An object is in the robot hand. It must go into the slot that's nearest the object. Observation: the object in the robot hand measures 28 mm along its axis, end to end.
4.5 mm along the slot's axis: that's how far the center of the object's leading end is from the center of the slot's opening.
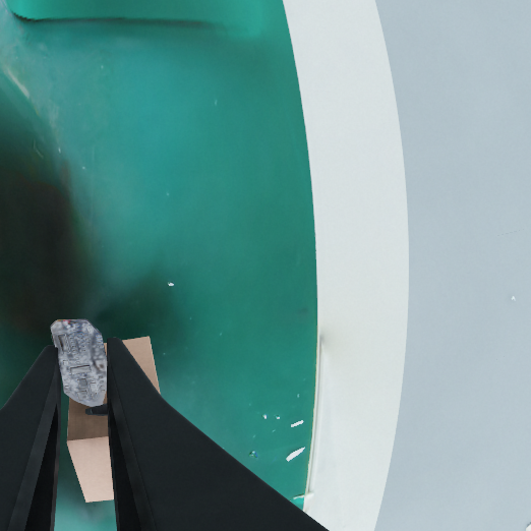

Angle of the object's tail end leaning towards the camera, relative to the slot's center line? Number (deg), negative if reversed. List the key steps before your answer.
If it were straight, the object would be seen about 47° from end-on
It's seen about 48° from end-on
Its tail end leans 48 - 47 = 1° further from the camera, so its leading end points nearer to the camera
So: -1
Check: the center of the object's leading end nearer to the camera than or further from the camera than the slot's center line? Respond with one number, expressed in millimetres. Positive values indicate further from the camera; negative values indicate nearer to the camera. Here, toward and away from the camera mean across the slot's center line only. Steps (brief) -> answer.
Leading end at (94, 405), slot at (117, 407)
Gap along the axis ≈ 4.5 mm
Pushed straight in, it lands at (96, 417)
Its miss has a component of 4.7 px nearer to the camera
Scale that way ≈ 2.49 px/mm
Offset = 4.7 / 2.49 = 1.9 mm
So: -1.9
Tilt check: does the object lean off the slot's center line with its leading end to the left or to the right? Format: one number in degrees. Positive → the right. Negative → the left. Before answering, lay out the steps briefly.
Leading end at (94, 405)
20 mm back along its center line: (78, 346)
If it were straight, that would be at (80, 346)
The difference has a component of 1.9 px to the left
At about 4.16 px/mm, that's 1.9 / 4.16 = 0.5 mm
Its tail end leans asin(0.5 / 20) = 1° that way, so its leading end points to the right
So: 1
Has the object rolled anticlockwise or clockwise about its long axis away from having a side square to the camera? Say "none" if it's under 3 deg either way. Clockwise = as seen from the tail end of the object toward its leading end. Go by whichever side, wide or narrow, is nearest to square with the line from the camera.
clockwise
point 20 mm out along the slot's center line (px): (106, 351)
